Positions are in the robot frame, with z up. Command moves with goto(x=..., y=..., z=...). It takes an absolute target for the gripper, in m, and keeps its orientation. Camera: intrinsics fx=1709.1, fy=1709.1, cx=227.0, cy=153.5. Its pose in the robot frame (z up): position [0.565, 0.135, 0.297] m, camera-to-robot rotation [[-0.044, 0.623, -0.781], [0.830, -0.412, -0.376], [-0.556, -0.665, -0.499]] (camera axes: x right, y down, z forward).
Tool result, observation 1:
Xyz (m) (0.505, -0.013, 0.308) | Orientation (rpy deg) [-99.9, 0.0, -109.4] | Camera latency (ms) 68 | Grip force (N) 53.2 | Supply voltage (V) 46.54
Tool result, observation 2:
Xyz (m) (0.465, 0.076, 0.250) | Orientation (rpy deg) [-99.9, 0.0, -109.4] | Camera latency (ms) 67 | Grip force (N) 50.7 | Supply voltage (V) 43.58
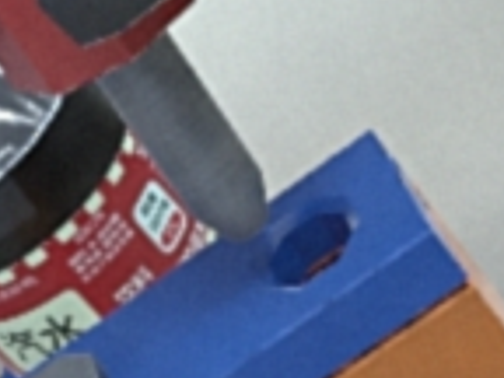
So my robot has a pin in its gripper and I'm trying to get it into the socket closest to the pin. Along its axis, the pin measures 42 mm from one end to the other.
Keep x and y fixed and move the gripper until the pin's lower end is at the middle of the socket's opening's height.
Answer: goto(x=0.465, y=0.076, z=0.245)
